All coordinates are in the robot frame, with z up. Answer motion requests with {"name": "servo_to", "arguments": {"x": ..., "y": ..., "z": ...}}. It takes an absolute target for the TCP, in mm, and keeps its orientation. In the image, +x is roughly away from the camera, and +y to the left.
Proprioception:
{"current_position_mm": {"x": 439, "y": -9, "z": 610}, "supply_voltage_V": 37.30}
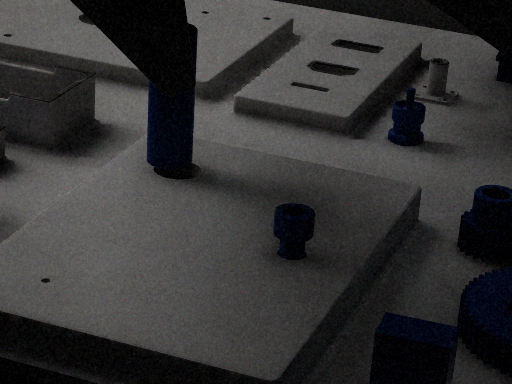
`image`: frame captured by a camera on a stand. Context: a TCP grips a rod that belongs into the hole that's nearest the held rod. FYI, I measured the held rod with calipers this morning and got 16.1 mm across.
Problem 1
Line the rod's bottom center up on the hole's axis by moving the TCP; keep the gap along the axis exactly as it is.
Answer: {"name": "servo_to", "arguments": {"x": 438, "y": -12, "z": 610}}

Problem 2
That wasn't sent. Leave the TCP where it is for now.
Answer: {"name": "servo_to", "arguments": {"x": 439, "y": -9, "z": 610}}

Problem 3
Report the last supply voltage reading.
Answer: 37.30 V
